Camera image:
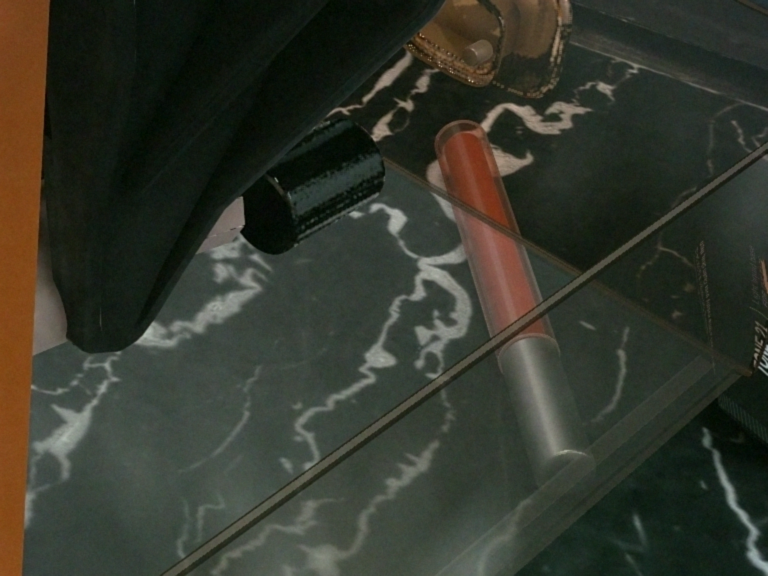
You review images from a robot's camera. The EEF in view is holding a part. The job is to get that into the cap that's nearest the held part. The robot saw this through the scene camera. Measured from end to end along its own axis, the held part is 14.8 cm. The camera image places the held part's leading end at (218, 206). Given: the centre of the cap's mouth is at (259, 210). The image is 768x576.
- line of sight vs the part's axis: 46.0 degrees
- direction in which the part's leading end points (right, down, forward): [0.62, -0.25, 0.74]
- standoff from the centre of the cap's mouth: 8 mm
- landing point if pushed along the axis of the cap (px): (249, 189)
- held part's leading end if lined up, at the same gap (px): (228, 227)
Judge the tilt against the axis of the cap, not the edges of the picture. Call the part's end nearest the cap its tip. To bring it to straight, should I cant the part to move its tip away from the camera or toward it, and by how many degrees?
Tip toward the camera, 7.5°
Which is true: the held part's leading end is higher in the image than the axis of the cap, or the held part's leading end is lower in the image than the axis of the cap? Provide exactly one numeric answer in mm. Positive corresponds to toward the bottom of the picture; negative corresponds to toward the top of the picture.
-4
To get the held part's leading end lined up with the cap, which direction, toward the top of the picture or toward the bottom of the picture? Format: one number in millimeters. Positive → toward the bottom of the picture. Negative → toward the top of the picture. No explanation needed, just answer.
4
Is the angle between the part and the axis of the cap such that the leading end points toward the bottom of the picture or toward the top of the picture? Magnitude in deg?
down, 7.3 degrees
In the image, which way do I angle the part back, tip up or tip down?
Tip up
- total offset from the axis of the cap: 4 mm
